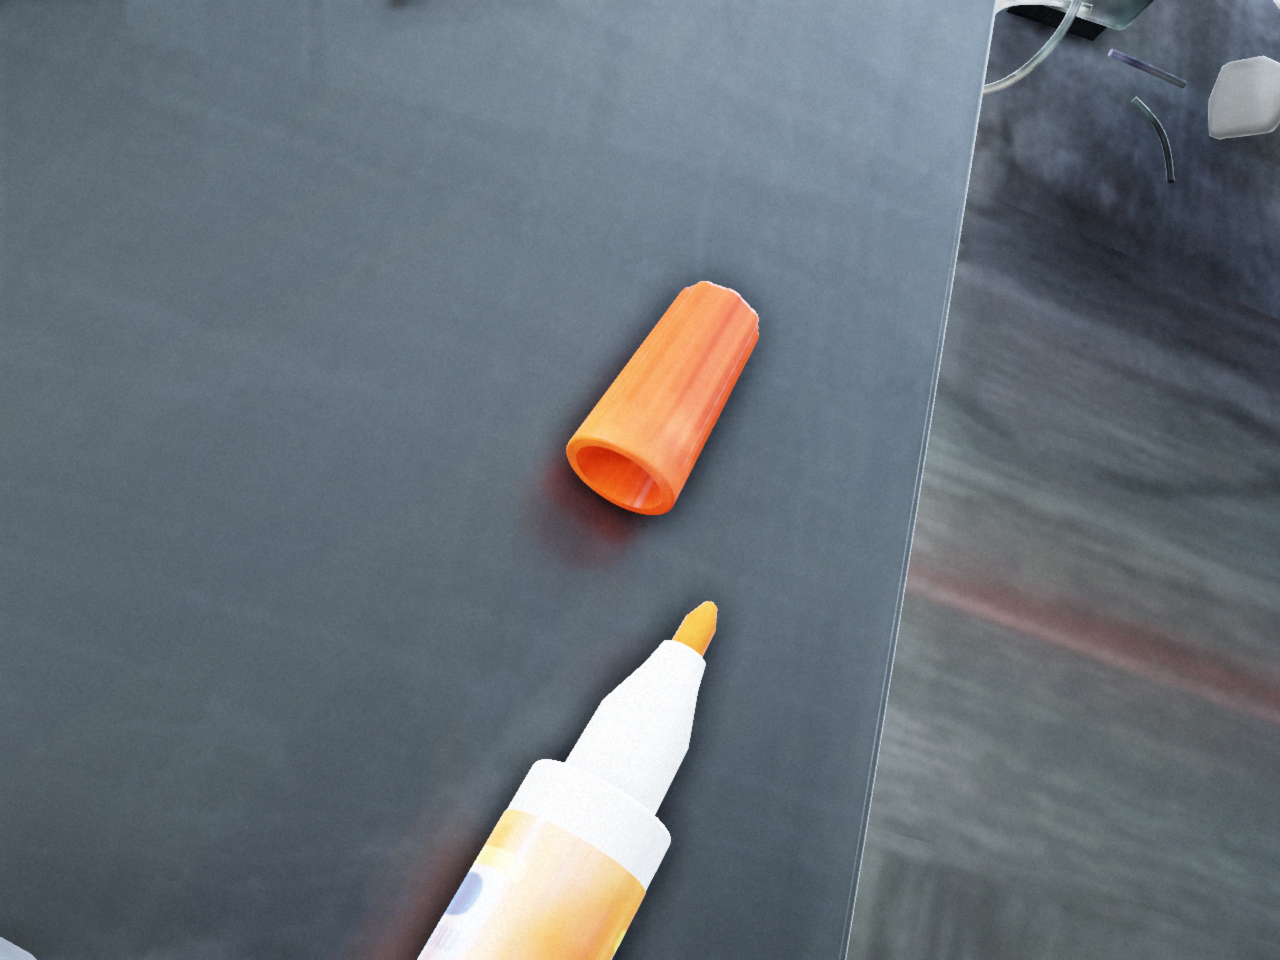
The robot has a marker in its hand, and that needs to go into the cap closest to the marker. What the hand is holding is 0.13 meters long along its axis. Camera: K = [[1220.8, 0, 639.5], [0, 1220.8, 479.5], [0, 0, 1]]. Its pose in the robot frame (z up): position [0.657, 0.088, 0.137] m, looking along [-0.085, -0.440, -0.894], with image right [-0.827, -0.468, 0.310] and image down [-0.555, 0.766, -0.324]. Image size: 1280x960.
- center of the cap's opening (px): [618, 477]
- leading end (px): [712, 602]
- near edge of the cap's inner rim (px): [627, 457]
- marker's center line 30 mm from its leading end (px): [578, 844]
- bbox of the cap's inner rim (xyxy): [576, 446, 661, 508]
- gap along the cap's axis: 9 mm
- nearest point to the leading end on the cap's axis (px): [580, 538]
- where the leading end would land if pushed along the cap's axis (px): [747, 537]

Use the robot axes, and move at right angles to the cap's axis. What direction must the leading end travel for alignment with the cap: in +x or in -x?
+x

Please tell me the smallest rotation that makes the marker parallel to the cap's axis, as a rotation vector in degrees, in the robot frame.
[-1, 0, 0]

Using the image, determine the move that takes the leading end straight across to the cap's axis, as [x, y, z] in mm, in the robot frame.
[15.6, 0.0, -5.8]

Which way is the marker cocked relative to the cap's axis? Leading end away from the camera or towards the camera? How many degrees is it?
away, 0.7°

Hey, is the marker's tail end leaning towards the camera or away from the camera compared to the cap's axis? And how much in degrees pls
towards, 0.7°

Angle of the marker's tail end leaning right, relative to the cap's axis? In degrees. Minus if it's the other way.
-0.3

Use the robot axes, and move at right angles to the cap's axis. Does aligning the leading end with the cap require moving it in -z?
yes

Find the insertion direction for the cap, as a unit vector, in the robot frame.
[0.00, -1.00, 0.00]
